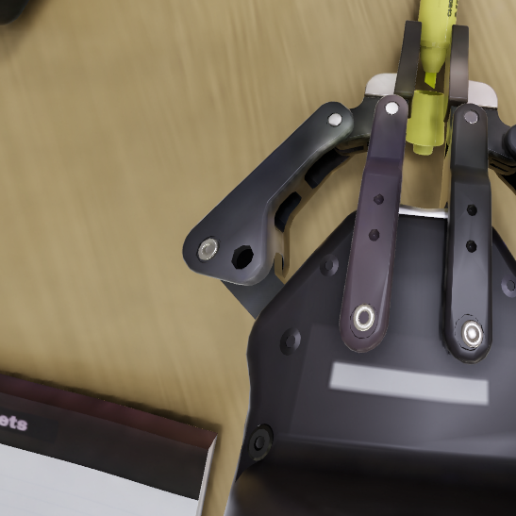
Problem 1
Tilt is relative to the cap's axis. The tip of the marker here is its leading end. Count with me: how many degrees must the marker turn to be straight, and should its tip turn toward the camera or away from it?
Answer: 7.6 degrees, toward the camera.

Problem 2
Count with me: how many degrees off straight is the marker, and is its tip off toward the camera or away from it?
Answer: 7.6 degrees, away from the camera.
